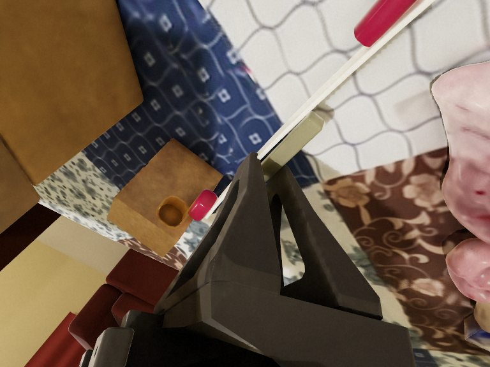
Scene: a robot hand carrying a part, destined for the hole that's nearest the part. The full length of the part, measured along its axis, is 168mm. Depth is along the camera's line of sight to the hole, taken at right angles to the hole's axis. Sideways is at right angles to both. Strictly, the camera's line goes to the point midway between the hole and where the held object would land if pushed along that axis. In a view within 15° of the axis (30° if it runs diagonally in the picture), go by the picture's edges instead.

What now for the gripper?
Move the part 12.0 mm left and 10.4 mm toward the camera. Then guide it straight in.
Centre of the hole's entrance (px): [173, 211]
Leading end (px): [196, 211]
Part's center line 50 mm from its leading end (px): [230, 175]
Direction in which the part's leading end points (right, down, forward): [-0.47, 0.46, 0.75]
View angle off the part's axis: 32°
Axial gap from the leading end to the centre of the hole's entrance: 0.5 mm
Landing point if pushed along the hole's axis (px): [196, 212]
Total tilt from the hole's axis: 1°
